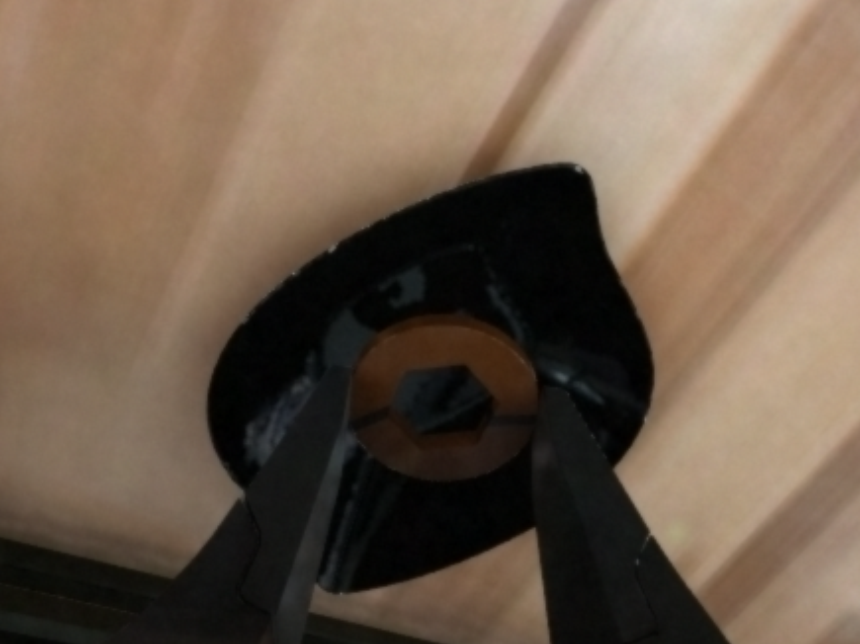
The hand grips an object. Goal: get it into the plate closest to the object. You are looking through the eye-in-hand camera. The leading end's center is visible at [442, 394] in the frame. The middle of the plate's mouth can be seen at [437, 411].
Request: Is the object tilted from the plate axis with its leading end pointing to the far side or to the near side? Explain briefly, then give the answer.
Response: Leading end at [442, 394]
10 mm back along its center line: [441, 426]
If it were straight, that would be at [450, 426]
The difference has a component of 1.7 px to the near side
At about 4.2 px/mm, that's 1.7 / 4.2 = 0.4 mm
Its back end leans asin(0.4 / 10) = 2° that way, so its leading end points to the far side
Answer: Far side
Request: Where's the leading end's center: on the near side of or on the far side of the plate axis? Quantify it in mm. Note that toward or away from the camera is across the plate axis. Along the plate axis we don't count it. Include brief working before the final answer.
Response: Leading end at [442, 394], plate at [437, 411]
Gap along the axis ≈ 3.4 mm
Pushed straight in, it lands at [439, 383]
Its miss has a component of 26.0 px to the near side
Scale that way ≈ 3.92 px/mm
Offset = 26.0 / 3.92 = 6.6 mm
Answer: Near side, 6.6 mm
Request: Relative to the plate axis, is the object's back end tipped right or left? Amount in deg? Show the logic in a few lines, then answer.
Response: Leading end at [442, 394]
10 mm back along its center line: [441, 426]
If it were straight, that would be at [450, 426]
The difference has a component of 8.5 px left
At about 5.42 px/mm, that's 8.5 / 5.42 = 1.6 mm
Its back end leans asin(1.6 / 10) = 9° that way, so its leading end points right
Answer: Left, 9 degrees
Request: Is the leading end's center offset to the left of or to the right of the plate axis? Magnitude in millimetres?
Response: Right, 1.8 mm
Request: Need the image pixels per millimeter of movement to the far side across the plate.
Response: 3.8
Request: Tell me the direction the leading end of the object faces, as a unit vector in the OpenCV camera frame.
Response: [0.05, -0.47, 0.88]
